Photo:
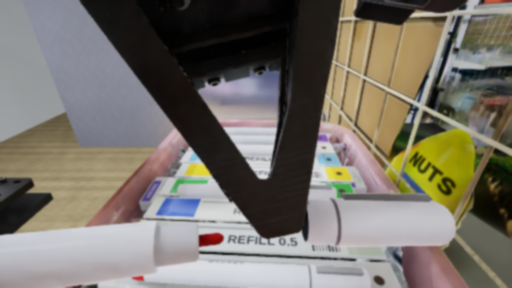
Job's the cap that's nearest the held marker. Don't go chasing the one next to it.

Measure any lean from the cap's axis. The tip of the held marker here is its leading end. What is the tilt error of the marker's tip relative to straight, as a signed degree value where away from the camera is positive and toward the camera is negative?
+14°
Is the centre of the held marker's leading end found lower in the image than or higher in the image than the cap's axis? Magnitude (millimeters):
5 mm lower
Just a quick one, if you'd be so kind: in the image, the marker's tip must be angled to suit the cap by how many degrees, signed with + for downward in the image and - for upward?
+6°
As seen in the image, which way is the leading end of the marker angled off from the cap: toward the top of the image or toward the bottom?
top
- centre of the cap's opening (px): (304, 221)
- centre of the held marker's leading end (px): (224, 237)
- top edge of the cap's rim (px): (303, 202)
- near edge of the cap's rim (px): (308, 220)
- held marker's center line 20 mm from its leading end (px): (148, 246)
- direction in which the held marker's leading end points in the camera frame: [0.96, -0.01, 0.27]
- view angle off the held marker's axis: 83°
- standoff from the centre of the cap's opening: 24 mm
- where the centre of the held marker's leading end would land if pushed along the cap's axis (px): (307, 238)
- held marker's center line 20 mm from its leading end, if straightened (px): (154, 237)
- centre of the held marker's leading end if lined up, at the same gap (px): (225, 220)
